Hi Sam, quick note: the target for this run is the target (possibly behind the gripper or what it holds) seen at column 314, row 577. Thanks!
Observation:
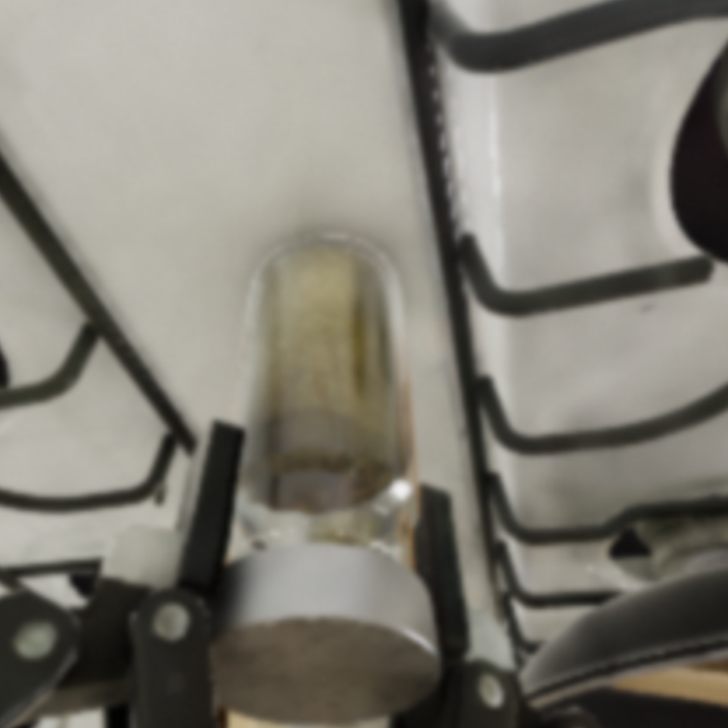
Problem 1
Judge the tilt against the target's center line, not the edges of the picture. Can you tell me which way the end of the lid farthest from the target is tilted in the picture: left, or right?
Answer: Right
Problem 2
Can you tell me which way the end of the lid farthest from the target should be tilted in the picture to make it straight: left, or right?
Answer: Left
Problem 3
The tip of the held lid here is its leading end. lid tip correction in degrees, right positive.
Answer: 3
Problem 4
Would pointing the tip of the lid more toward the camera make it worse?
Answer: No
